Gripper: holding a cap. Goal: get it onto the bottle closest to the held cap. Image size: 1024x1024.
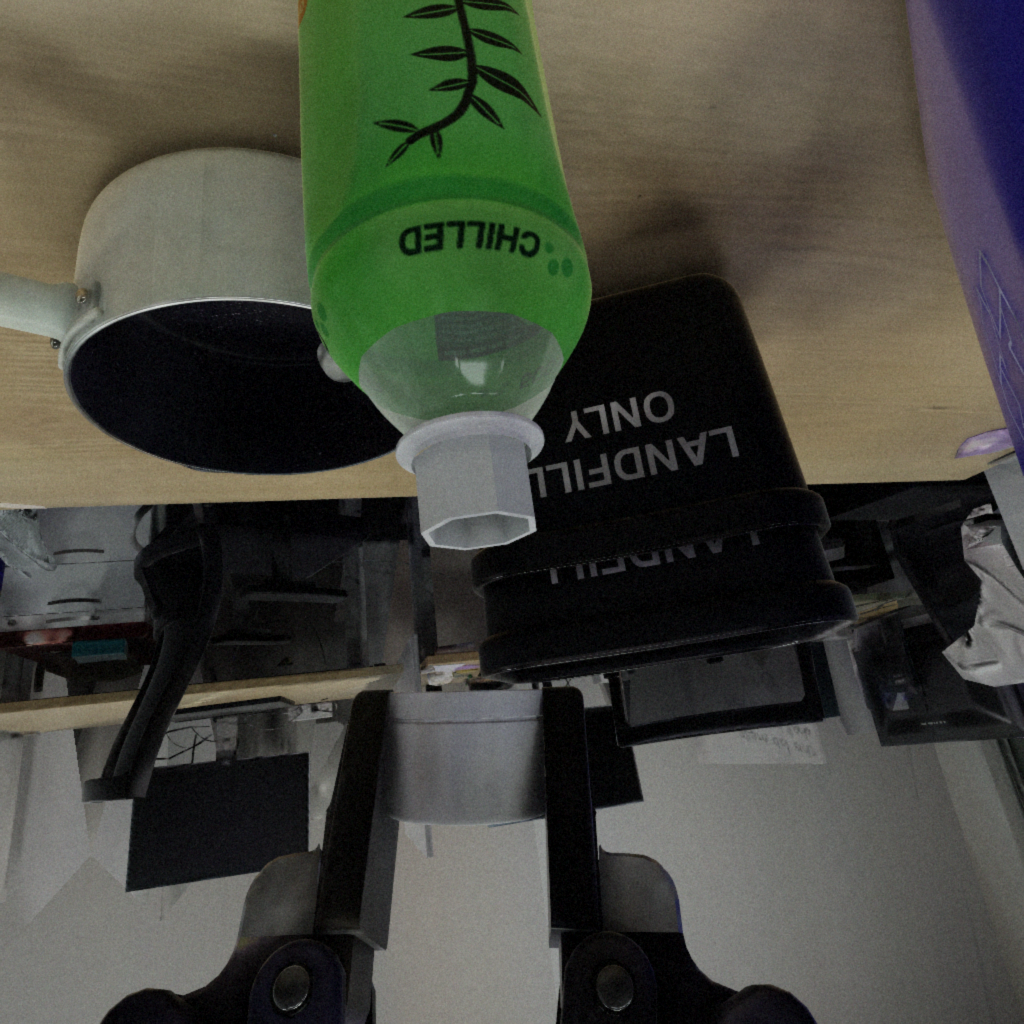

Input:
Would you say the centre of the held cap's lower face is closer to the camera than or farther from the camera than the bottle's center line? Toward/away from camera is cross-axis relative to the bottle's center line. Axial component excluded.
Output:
closer
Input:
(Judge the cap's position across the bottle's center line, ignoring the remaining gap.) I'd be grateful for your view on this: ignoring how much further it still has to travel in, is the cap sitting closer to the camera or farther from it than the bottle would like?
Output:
closer
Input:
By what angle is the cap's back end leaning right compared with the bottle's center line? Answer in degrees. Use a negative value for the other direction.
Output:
-6
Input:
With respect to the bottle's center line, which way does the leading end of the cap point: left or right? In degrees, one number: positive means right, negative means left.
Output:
6
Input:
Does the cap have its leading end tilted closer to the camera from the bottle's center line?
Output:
yes
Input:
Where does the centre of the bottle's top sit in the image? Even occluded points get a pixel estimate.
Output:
(480, 532)
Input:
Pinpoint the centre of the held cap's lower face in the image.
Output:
(469, 690)
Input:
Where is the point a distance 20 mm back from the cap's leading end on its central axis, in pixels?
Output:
(469, 806)
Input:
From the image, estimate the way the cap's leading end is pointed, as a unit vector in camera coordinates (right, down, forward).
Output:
[-0.02, -0.96, 0.27]
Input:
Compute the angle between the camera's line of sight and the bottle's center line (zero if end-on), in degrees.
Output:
72°
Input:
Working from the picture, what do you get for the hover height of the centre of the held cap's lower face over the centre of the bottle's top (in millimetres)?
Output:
31.4 mm
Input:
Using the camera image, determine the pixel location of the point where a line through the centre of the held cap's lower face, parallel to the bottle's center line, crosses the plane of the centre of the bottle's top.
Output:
(453, 531)
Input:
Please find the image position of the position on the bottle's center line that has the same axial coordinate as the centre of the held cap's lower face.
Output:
(498, 687)
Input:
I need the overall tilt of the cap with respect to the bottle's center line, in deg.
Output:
7°
